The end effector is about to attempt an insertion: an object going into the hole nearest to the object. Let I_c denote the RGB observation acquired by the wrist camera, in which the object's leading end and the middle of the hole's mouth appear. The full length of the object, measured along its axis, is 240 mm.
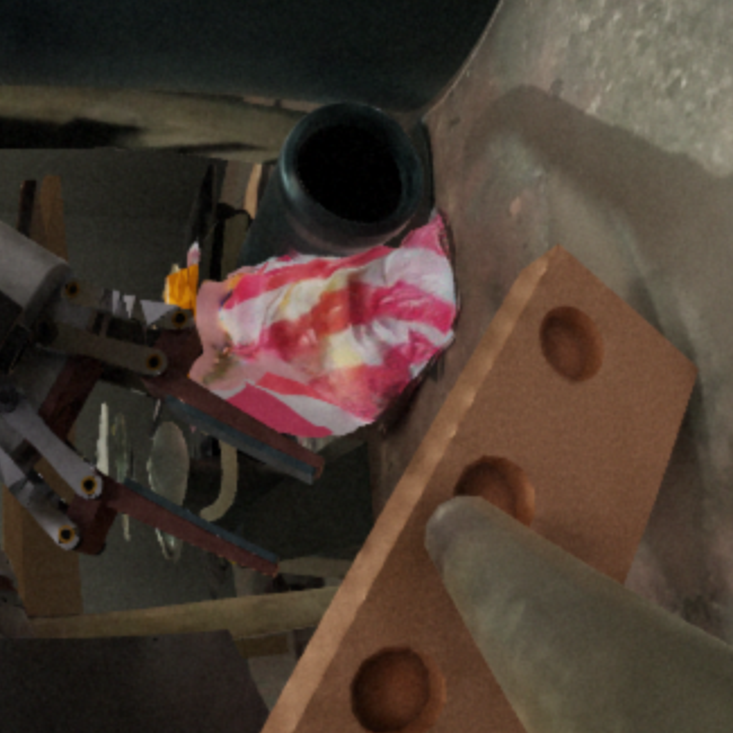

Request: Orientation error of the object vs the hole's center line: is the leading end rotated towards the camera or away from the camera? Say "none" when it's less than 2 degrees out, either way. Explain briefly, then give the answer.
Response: Leading end at [465, 534]
50 mm back along its center line: [500, 578]
If it were straight, that would be at [552, 526]
The difference has a component of 50.9 px towards the camera
At about 3.3 px/mm, that's 50.9 / 3.3 = 15.4 mm
Its tail end leans asin(15.4 / 50) = 18° that way, so its leading end points away from the camera
So: away
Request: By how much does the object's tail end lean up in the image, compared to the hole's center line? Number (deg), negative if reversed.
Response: -13
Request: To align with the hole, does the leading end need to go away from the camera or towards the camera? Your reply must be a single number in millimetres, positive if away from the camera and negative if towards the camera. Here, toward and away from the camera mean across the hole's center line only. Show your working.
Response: Leading end at [465, 534], hole at [495, 502]
Gap along the axis ≈ 8.4 mm
Pushed straight in, it lands at [454, 535]
Its miss has a component of 45.6 px towards the camera
Scale that way ≈ 2.55 px/mm
Offset = 45.6 / 2.55 = 17.9 mm
So: 17.9
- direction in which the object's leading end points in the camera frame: [-0.27, 0.06, 0.96]
